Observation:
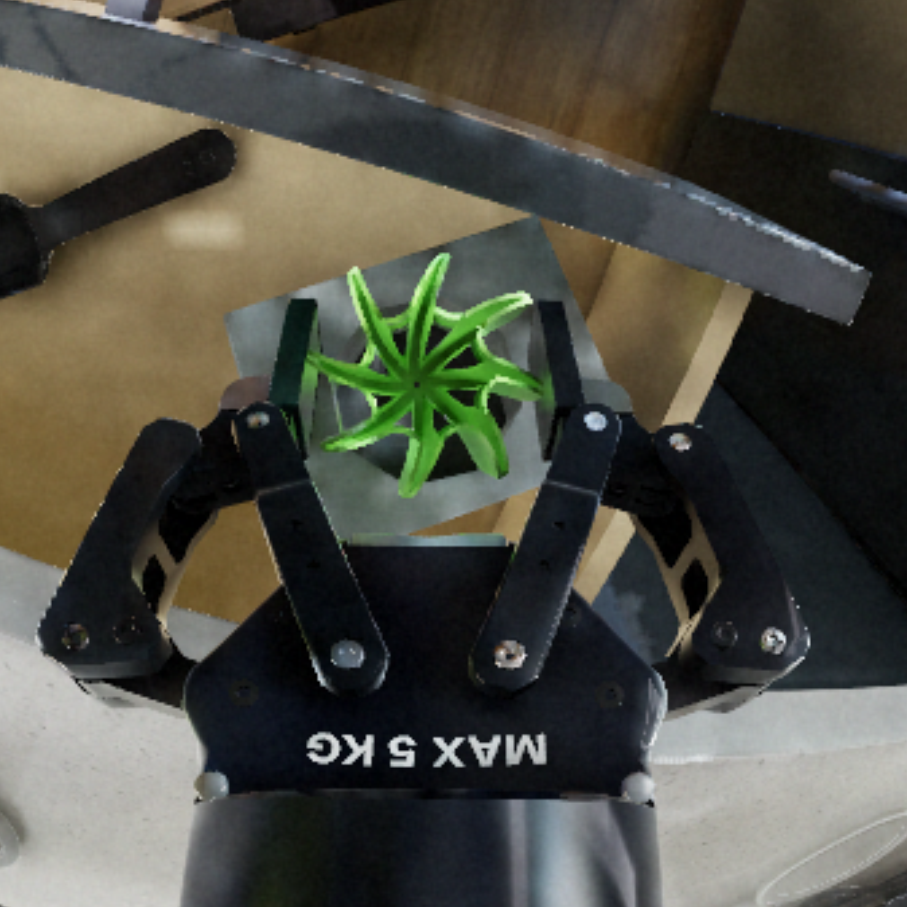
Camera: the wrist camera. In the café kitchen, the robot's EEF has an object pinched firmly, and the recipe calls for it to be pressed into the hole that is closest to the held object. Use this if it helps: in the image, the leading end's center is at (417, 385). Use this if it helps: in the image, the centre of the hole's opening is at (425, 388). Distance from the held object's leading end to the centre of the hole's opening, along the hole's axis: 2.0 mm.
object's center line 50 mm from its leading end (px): (428, 372)
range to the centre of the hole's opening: 21.5 cm
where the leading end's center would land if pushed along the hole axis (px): (416, 386)

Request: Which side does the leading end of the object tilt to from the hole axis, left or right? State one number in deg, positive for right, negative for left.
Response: -0.8

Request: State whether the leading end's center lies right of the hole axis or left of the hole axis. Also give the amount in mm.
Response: left, 2.6 mm

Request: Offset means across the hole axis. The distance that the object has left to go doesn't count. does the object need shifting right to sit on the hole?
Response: yes

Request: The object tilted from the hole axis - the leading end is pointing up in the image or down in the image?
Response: up

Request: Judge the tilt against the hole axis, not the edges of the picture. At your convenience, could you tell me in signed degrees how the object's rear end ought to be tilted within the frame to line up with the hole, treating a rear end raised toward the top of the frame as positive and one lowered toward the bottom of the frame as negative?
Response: +8.9°
